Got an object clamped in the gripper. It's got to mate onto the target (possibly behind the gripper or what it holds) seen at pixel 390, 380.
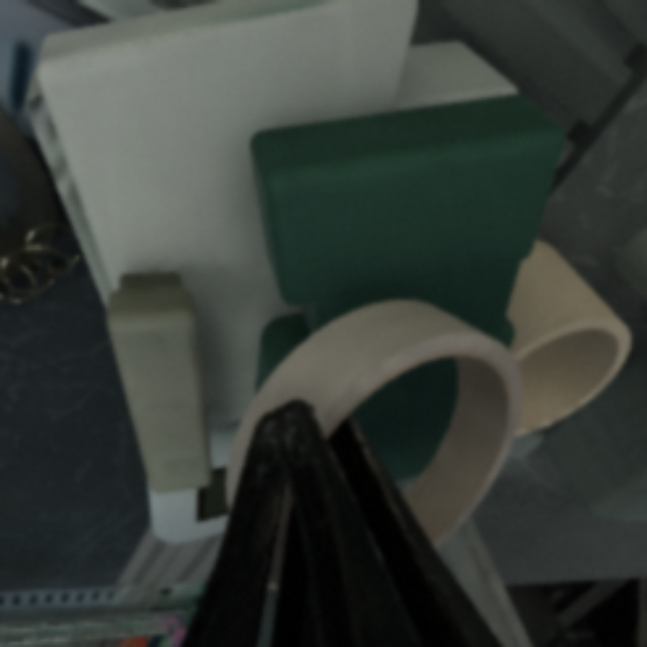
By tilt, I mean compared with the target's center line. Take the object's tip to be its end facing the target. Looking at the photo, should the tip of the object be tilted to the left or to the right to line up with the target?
To the right.
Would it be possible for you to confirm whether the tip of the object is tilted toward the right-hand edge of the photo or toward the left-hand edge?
It is tilted toward the left-hand edge.
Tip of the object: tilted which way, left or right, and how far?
22° to the left
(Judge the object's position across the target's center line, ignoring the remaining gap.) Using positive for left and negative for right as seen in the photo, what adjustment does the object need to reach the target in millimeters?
-15.8 mm
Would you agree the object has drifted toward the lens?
Yes
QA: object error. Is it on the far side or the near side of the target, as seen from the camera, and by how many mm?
Near side, 14.8 mm
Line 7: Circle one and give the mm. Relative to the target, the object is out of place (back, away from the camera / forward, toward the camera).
Forward, toward the camera, 14.8 mm
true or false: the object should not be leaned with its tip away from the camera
true
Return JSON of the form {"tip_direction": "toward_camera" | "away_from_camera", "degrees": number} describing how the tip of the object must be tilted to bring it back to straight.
{"tip_direction": "toward_camera", "degrees": 6}
